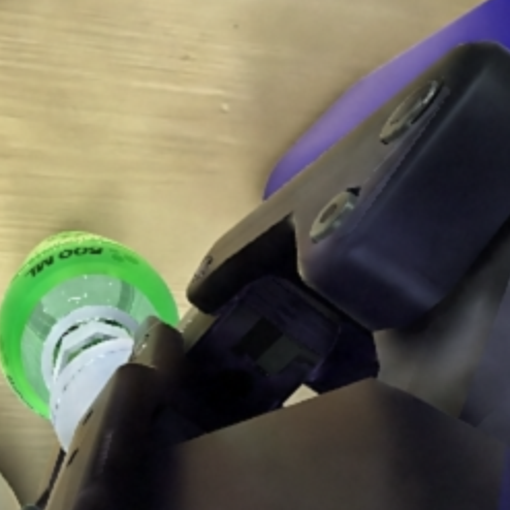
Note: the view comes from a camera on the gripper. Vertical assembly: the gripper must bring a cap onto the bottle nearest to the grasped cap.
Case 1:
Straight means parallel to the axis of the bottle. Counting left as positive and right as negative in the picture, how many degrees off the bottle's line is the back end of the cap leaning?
-12°
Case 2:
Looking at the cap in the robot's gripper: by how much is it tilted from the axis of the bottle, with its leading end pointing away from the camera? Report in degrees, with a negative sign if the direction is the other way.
-25
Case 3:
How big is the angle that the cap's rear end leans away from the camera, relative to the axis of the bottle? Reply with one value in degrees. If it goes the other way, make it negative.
25
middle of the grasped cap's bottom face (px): [107, 393]
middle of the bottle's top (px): [103, 380]
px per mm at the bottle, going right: 4.0
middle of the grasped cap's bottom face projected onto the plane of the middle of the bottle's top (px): [104, 383]
